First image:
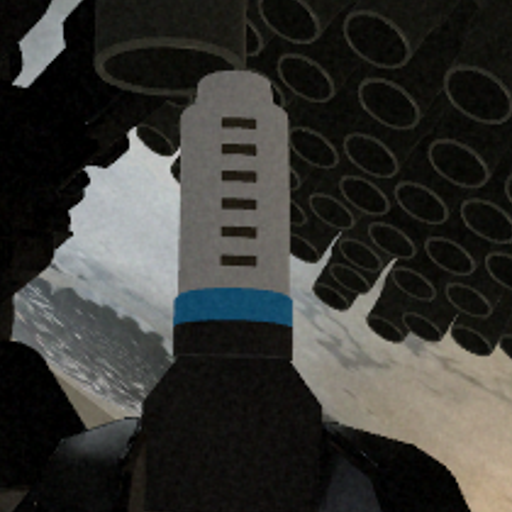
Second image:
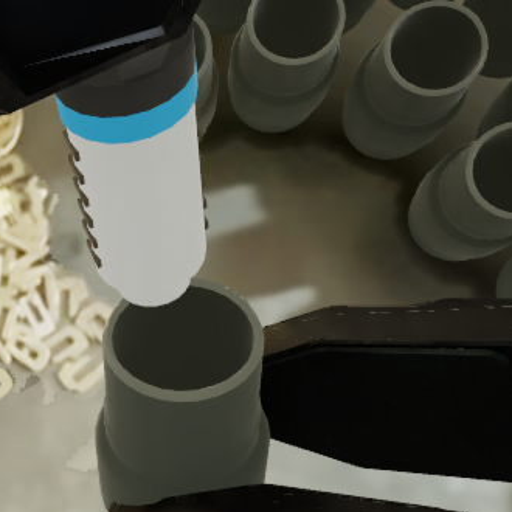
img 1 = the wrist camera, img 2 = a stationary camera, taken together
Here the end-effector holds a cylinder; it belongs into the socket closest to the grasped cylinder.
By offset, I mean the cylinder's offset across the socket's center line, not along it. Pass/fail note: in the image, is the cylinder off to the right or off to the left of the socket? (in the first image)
Off to the right
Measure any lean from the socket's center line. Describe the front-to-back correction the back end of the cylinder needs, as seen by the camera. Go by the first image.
Leaning away from the camera
